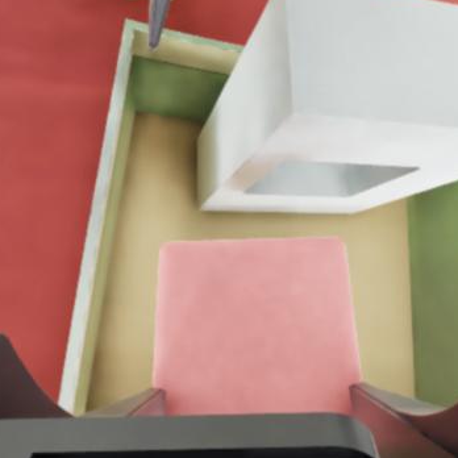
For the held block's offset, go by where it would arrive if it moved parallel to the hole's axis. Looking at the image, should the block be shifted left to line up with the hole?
No

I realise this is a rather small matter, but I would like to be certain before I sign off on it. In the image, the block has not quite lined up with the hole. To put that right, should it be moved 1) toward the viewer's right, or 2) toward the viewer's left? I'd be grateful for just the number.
1

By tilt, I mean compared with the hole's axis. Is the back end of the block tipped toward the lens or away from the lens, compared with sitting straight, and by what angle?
Toward the lens, 8°

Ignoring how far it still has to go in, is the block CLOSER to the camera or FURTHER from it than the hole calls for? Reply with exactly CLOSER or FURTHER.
CLOSER
